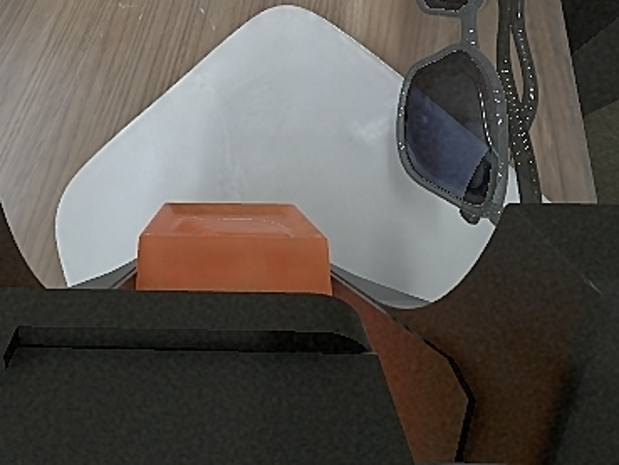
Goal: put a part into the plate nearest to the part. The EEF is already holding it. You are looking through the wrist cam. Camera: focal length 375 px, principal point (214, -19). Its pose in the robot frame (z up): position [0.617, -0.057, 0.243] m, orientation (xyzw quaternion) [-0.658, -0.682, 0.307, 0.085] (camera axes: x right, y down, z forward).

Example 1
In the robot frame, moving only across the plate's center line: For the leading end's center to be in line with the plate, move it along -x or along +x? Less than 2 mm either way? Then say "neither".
-x
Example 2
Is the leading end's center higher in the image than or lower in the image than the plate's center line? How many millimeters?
Lower, 13.1 mm
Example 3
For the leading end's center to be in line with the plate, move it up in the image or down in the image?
Up
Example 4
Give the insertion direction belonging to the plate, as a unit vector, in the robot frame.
[0.00, 0.00, -1.00]
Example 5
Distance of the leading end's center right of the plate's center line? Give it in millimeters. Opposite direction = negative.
-14.8
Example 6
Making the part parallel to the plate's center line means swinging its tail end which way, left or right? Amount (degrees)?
Left, 16 degrees
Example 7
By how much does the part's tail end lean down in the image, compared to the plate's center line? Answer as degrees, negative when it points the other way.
12
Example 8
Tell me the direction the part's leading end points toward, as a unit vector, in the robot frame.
[-0.17, -0.29, -0.94]
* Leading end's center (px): (229, 281)
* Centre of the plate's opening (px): (281, 239)
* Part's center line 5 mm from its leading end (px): (229, 286)
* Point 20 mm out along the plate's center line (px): (275, 240)
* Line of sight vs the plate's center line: 8 degrees
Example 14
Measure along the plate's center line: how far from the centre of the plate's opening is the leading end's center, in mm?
Unclear from nearly end-on: about 42 to 66 mm. A look from the side would settle it.
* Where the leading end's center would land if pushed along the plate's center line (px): (254, 271)
